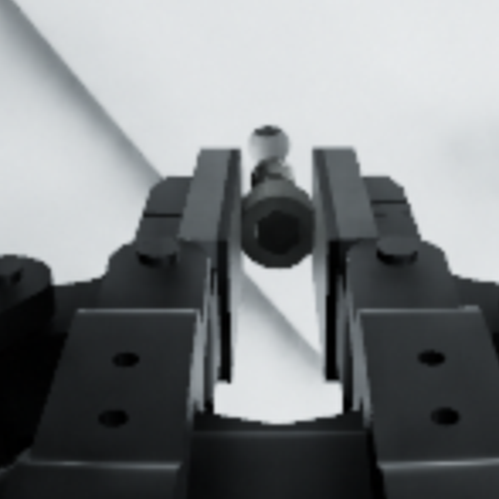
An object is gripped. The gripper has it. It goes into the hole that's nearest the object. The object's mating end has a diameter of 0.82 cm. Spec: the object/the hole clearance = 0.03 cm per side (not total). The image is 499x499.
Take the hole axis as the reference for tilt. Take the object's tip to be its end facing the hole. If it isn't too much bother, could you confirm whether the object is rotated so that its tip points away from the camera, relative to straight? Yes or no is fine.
Yes
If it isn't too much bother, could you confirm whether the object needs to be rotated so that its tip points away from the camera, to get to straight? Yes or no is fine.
No
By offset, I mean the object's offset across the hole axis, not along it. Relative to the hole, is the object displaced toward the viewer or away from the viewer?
Toward the viewer
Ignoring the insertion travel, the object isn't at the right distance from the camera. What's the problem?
It's too close to the camera.
